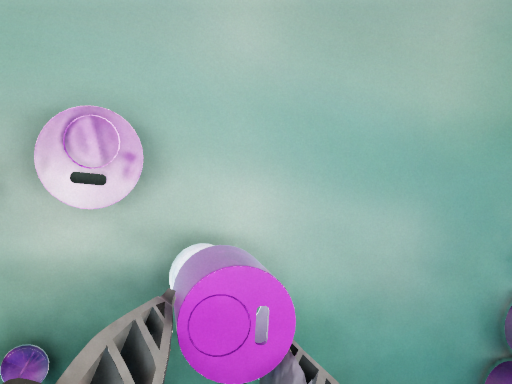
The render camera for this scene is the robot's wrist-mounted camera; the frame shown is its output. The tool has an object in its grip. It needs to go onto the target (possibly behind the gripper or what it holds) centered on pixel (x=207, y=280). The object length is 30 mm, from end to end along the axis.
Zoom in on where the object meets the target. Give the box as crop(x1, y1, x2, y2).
crop(120, 204, 300, 384)
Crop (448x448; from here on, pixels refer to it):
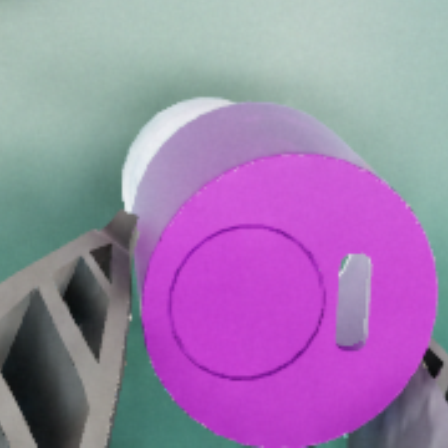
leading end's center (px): x=251, y=219
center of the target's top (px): x=217, y=190
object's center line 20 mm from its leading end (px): x=277, y=270
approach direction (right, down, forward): [-0.33, -0.02, 0.94]
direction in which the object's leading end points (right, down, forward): [-0.20, -0.05, 0.98]
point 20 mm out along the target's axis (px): x=257, y=222
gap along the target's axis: 23.0 mm
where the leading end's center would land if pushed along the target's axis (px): x=206, y=182
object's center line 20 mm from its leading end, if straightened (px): x=304, y=262
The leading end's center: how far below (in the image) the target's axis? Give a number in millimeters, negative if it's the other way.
-1.1
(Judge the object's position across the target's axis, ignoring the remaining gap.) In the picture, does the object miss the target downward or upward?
It misses upward in the picture.
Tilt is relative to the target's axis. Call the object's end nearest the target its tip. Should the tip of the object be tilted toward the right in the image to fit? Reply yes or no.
no
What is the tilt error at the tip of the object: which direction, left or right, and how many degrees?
Right, 7.9°
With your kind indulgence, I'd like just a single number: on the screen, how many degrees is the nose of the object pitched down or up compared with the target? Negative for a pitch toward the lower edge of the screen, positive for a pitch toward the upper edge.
+1.8°
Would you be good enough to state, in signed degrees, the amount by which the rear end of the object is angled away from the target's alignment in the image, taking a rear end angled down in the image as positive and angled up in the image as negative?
+1.8°
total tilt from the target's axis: 8.1°
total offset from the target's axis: 1.9 mm
